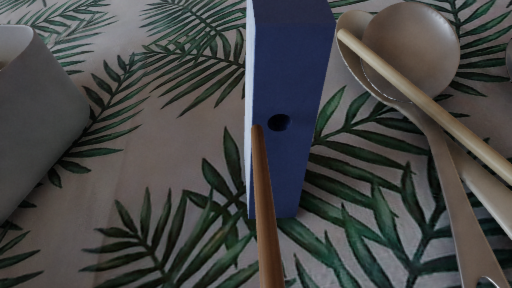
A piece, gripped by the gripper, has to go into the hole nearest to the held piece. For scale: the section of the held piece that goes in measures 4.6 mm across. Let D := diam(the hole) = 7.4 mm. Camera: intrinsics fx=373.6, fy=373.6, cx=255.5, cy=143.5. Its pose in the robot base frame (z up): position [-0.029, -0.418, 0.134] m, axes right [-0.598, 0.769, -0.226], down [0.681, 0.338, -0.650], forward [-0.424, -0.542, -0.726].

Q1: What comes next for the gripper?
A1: Move the piece 6.9 mm to the right and 2.9 mm away from the viewer. Then push it straight in.
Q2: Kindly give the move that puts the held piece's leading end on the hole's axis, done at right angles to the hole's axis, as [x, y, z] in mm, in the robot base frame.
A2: [-4.4, 4.9, -3.6]
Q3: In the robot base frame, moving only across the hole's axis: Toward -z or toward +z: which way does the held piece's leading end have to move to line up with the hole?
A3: -z
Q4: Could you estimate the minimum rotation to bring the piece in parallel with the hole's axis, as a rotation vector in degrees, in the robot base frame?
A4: [0, 0, 0]
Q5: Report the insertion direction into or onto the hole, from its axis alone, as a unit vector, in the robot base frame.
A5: [-0.74, -0.67, 0.00]
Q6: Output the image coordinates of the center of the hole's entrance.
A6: (279, 122)
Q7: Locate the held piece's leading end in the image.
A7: (256, 127)
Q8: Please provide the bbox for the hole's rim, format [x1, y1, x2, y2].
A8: [267, 113, 291, 131]
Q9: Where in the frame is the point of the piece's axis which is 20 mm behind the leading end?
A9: (262, 182)
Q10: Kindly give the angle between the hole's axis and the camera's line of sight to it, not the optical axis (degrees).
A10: 45
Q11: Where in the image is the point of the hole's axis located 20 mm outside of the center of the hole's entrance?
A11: (287, 175)
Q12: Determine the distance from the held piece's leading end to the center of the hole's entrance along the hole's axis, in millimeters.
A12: 3.4
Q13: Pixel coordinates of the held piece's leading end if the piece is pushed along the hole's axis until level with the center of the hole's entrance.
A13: (255, 119)
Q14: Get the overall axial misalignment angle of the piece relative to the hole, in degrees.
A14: 0
